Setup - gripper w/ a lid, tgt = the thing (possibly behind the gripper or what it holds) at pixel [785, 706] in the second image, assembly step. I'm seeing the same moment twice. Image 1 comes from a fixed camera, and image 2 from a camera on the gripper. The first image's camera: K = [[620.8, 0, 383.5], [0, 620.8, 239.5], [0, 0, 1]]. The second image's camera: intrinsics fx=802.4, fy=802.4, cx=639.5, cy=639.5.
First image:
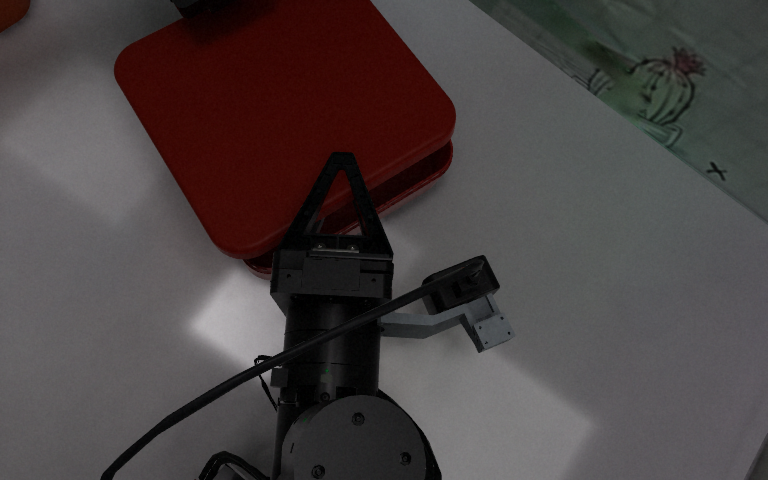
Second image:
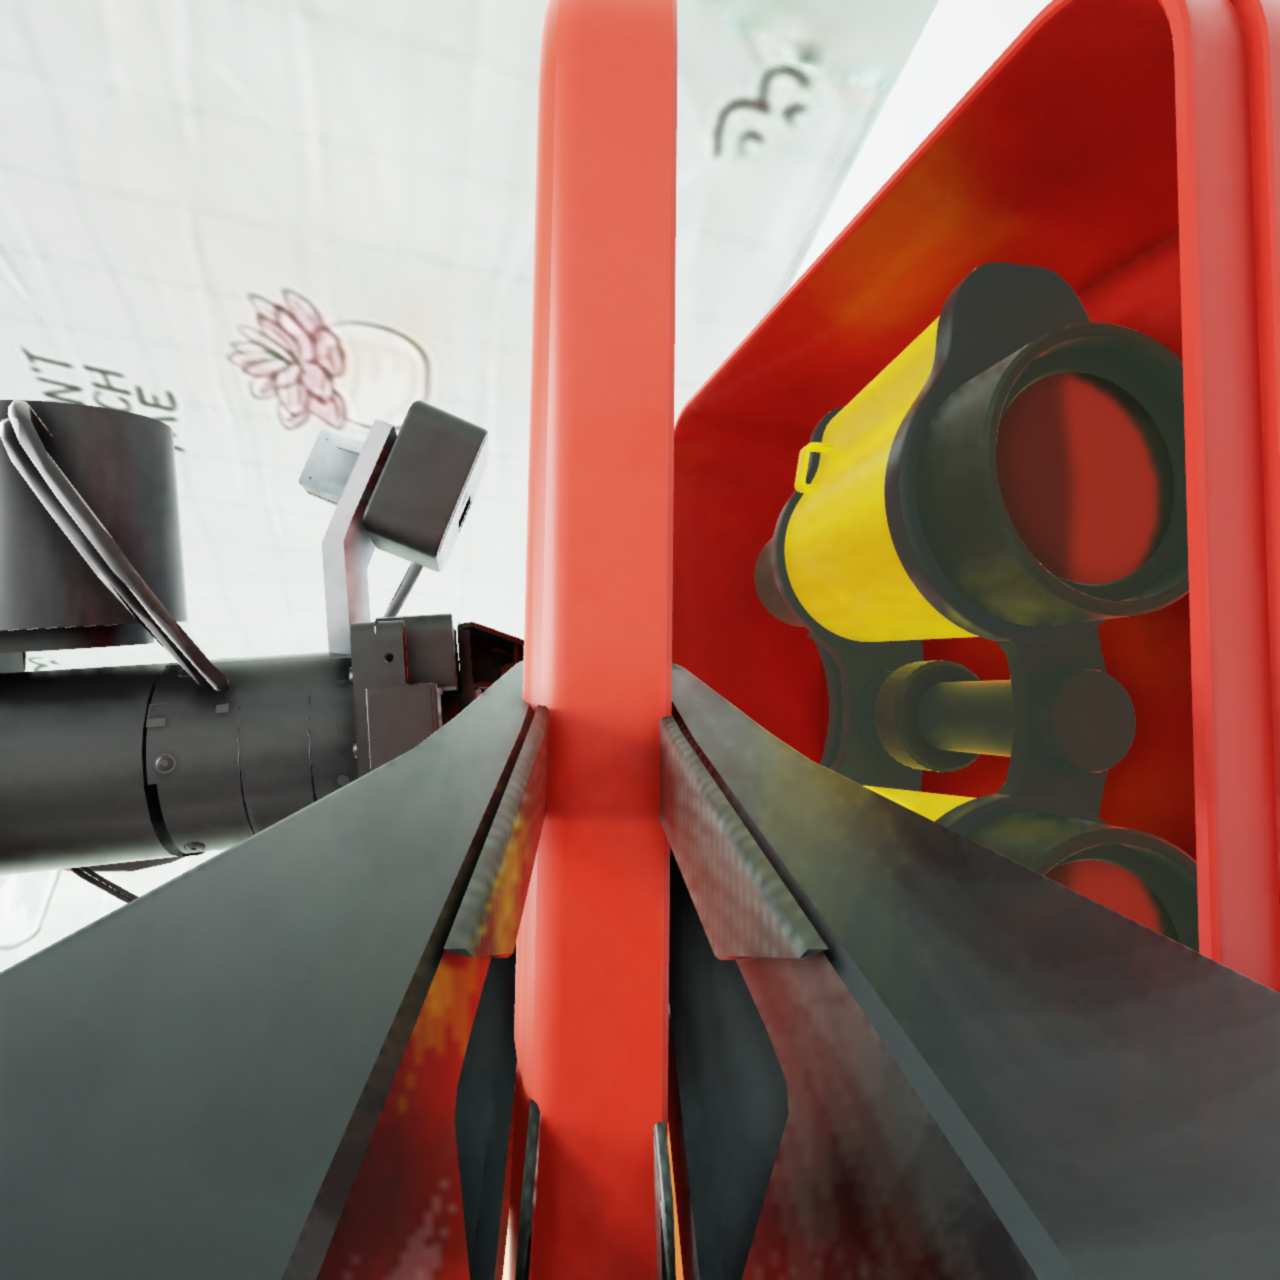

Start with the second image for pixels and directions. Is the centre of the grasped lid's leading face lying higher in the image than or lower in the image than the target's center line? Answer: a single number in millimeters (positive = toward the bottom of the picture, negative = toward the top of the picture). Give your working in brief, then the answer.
Leading end at [642, 748], target at [785, 706]
Gap along the axis ≈ 27.2 mm
Pushed straight on, it lands at [767, 751]
Its miss has a component of 46.3 px toward the bottom of the picture
Scale that way ≈ 4.91 px/mm
Offset = 46.3 / 4.91 = 9.4 mm
Answer: 9.4

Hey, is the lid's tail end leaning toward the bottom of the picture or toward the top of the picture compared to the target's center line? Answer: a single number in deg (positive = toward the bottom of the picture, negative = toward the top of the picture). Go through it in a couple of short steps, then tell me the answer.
Leading end at [642, 748]
10 mm back along its center line: [592, 748]
If it were straight, that would be at [593, 747]
The difference has a component of 1.1 px toward the bottom of the picture
At about 5.1 px/mm, that's 1.1 / 5.1 = 0.2 mm
Its tail end leans asin(0.2 / 10) = 1° that way, so its leading end points toward the top of the picture
Answer: 1

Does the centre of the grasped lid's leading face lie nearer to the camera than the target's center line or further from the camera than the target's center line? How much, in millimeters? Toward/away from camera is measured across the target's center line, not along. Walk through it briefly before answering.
The second image: leading end at [642, 748], target at [785, 706]
The first image: leading end at [284, 98], target at [301, 115]
Let g be the gap along the axis, d the offset away from the second image's camera, and s the offset downward in the second image
s ≈ 9.4 mm
In the second image it looks 27.8 mm out along the axis: 0.9 g + 0.44 d - 0.01 s = 27.8
In the first image it looks 10.3 mm out along the axis: 0.34 g + 0.76 d - 0.55 s = 10.3
Solving: g = 26.9 mm, d = 8.3 mm
Answer: Further, 8.3 mm

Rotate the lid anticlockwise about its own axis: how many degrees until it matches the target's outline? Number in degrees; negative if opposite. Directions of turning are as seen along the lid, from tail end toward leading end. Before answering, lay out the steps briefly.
Across its leading end, its midline runs from [636, 1231] to [647, 310]
Matched to the target, that would run from [636, 1233] to [647, 311]
So it's rolled about 0°
Answer: 0

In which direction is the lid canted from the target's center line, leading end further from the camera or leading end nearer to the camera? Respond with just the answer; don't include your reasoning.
Nearer

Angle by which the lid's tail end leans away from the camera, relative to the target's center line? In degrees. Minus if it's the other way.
14
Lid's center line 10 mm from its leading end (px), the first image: [282, 90]
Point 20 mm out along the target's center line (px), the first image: [301, 105]
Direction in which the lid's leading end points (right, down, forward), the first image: [0.01, 0.35, 0.94]
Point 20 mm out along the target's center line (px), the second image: [691, 702]
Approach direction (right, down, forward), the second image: [0.96, 0.06, 0.27]
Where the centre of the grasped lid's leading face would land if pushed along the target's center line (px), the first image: [284, 112]
